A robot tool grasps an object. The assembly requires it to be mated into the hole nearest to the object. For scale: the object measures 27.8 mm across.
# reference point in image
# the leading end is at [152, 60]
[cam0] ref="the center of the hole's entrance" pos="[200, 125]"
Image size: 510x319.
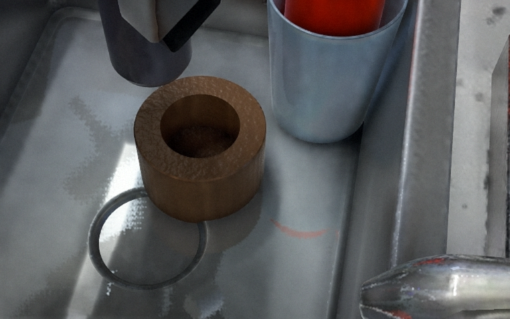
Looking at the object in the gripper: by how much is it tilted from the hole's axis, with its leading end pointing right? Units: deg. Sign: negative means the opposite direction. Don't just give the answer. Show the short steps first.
Leading end at [152, 60]
10 mm back along its center line: [149, 40]
If it were straight, that would be at [149, 39]
The difference has a component of 0.4 px left
At about 3.03 px/mm, that's 0.4 / 3.03 = 0.1 mm
Its upper end leans asin(0.1 / 10) = 1° that way, so its leading end points right
=> 1

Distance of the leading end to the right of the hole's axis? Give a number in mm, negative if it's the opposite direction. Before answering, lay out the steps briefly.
Leading end at [152, 60], hole at [200, 125]
Gap along the axis ≈ 20.2 mm
Pushed straight in, it lands at [157, 97]
Its miss has a component of 39.9 px left
Scale that way ≈ 2.78 px/mm
Offset = 39.9 / 2.78 = 14.4 mm
=> -14.4

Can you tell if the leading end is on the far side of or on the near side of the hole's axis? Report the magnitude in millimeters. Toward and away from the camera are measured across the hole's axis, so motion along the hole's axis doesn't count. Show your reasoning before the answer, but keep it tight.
Leading end at [152, 60], hole at [200, 125]
Gap along the axis ≈ 20.2 mm
Pushed straight in, it lands at [157, 97]
Its miss has a component of 31.4 px to the far side
Scale that way ≈ 2.18 px/mm
Offset = 31.4 / 2.18 = 14.4 mm
=> 14.4 mm to the far side

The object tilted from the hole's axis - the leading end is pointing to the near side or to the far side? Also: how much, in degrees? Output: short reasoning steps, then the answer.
If it were straight, the object would be seen about 42° from end-on
It's seen about 41° from end-on
Its upper end leans 42 - 41 = 1° to the near side, so its leading end points to the far side
=> 1° to the far side

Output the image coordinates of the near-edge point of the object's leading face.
[154, 88]

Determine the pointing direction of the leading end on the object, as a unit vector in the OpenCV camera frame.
[-0.02, 0.54, 0.84]

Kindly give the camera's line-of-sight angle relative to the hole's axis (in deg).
37
